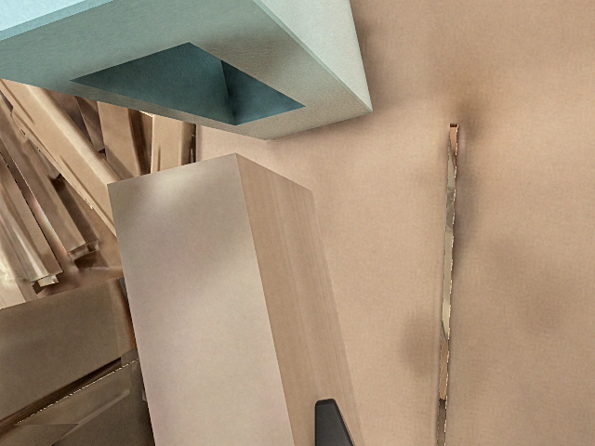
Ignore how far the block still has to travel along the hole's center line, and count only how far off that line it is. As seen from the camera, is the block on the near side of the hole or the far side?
near
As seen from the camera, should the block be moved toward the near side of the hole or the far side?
far
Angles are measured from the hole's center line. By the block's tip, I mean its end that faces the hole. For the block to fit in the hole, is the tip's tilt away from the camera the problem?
Yes
